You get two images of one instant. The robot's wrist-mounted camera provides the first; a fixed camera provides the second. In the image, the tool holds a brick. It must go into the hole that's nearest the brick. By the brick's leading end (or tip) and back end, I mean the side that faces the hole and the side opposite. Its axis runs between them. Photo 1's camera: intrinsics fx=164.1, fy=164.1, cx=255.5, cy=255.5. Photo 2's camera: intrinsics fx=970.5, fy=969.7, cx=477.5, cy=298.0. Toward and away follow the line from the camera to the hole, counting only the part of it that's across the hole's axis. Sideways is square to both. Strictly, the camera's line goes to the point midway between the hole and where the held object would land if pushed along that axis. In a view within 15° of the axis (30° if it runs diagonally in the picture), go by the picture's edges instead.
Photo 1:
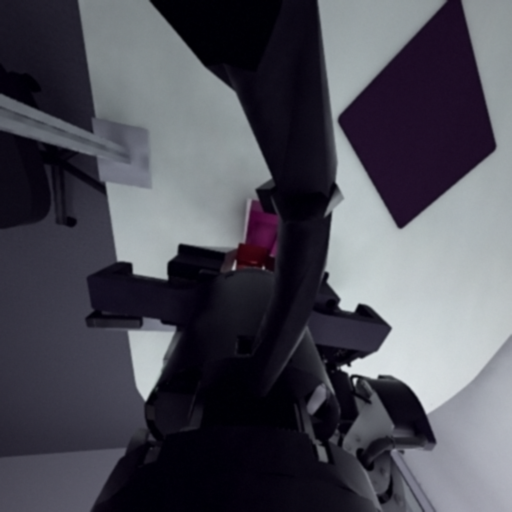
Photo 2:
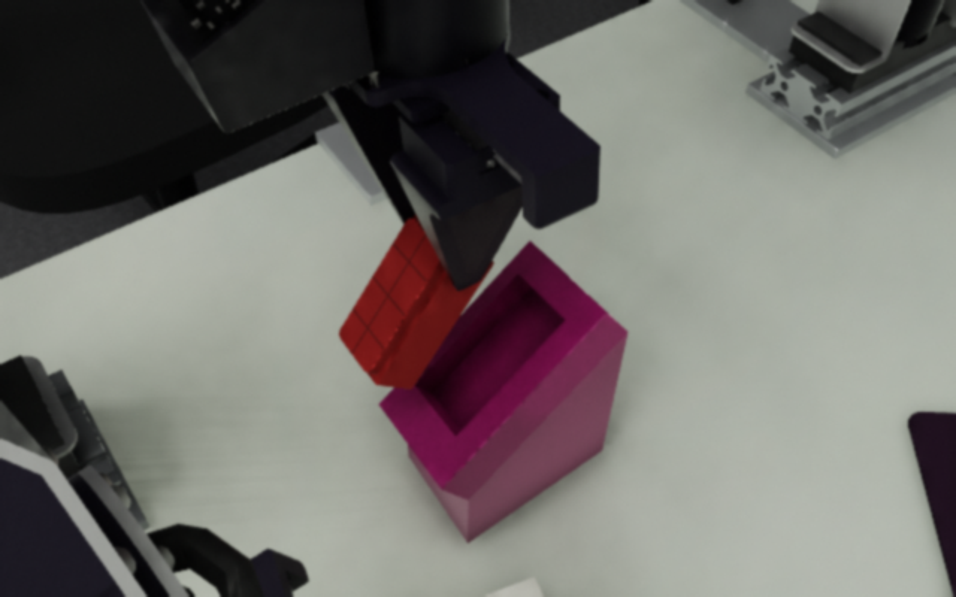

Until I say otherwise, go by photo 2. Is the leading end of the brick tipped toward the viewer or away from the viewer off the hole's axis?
toward
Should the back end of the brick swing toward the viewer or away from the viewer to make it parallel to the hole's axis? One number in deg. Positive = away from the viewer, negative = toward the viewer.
-3
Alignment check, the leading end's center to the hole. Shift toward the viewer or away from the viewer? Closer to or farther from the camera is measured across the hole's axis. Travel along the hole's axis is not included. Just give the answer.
toward
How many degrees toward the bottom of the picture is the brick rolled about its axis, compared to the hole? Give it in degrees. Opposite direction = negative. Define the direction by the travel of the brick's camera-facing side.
1
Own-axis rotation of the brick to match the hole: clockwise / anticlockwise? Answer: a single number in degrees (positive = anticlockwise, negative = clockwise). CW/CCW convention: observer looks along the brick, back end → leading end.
1
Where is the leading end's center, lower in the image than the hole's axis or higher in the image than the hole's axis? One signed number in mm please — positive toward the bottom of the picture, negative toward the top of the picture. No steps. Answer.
-4
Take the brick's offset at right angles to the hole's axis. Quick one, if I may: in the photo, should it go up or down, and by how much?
Down, 4 mm
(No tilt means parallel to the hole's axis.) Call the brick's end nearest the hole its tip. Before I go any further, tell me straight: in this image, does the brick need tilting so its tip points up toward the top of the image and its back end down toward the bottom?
No
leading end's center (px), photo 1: [250, 255]
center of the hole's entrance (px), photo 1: [263, 240]
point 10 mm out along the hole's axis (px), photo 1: [262, 245]
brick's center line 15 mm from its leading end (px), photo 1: [248, 266]
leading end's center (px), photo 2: [431, 304]
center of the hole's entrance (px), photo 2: [487, 353]
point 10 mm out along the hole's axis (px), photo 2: [475, 345]
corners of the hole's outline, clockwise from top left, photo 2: [518, 273], [565, 320], [455, 436], [414, 385]
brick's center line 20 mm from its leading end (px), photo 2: [395, 296]
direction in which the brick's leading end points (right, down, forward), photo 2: [0.66, 0.15, 0.73]
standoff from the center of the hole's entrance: 31 mm
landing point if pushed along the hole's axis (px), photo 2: [470, 330]
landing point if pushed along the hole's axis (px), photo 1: [253, 238]
